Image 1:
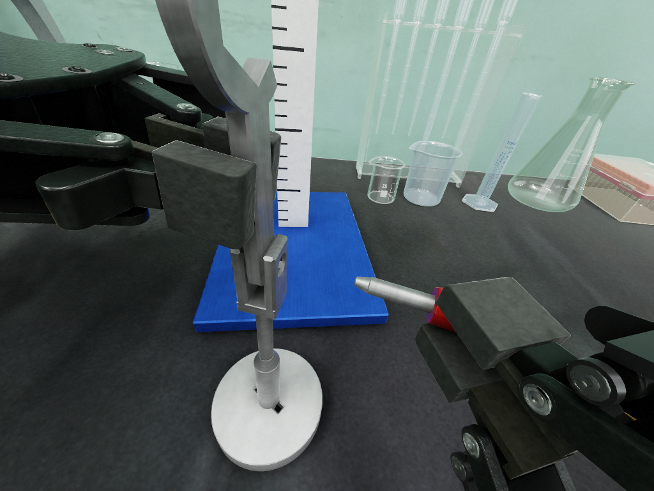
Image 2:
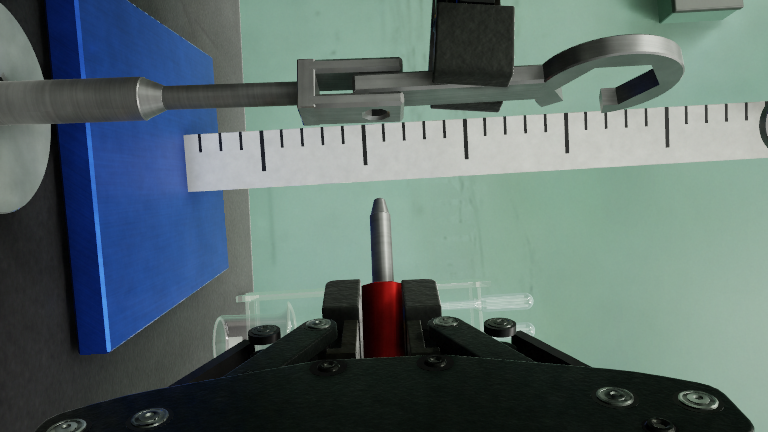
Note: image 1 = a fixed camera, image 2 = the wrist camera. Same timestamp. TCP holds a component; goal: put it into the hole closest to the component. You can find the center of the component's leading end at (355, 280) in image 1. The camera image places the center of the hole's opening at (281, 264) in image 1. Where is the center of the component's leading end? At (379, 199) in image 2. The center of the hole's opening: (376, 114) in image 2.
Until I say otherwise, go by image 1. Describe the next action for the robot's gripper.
Swing the component's rear end 4° up in the image and 5° farther from the camera, pivoting on its leading end. Then push it straight in.
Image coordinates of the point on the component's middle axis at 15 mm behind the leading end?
(407, 296)
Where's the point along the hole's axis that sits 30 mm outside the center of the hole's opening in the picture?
(382, 288)
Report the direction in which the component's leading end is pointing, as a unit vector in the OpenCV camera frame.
[-0.94, -0.27, 0.19]
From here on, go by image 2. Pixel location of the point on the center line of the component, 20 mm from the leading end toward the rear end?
(383, 279)
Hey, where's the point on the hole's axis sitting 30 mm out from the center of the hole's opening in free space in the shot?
(379, 231)
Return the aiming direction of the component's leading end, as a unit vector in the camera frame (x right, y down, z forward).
[-0.04, -0.94, 0.35]
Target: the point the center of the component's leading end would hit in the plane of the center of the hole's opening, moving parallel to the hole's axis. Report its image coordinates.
(376, 114)
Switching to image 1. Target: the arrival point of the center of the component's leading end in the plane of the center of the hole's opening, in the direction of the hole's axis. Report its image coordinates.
(281, 263)
